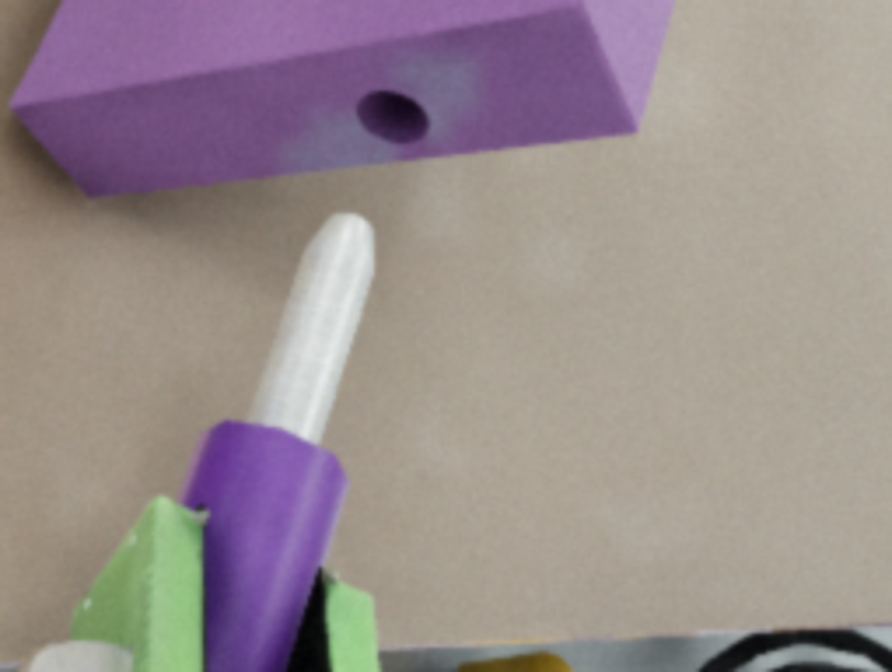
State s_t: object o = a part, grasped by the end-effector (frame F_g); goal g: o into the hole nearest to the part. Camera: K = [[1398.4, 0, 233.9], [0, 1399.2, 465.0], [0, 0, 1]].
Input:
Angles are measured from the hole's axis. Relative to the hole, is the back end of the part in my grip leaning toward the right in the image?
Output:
Yes
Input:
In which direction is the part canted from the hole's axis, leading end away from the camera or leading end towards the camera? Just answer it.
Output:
Towards
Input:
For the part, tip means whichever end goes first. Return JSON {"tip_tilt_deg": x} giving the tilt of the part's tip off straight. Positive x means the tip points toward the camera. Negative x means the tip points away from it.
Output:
{"tip_tilt_deg": 4}
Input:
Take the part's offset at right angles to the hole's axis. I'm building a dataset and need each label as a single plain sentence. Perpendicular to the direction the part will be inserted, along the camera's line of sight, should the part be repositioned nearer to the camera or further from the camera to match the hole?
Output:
It should be repositioned further from the camera.
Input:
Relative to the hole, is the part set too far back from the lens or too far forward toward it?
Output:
Too far forward toward the lens, 2.0 mm.
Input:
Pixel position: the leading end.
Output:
(351, 224)
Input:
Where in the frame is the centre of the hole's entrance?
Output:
(392, 117)
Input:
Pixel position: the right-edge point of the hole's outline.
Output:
(427, 130)
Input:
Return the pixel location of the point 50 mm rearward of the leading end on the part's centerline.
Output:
(243, 551)
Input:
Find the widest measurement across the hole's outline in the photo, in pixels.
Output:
75 px
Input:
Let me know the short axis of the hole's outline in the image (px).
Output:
49 px
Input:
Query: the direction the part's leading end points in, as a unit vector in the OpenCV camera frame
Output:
[0.30, -0.89, 0.34]
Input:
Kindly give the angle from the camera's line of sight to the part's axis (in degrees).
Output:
59°
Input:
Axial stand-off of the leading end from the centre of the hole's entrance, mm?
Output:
21.4 mm
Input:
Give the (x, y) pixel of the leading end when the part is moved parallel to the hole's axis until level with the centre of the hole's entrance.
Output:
(394, 108)
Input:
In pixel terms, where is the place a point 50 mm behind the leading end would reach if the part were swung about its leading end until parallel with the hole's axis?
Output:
(234, 538)
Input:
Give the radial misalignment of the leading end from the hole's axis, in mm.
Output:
2.1 mm
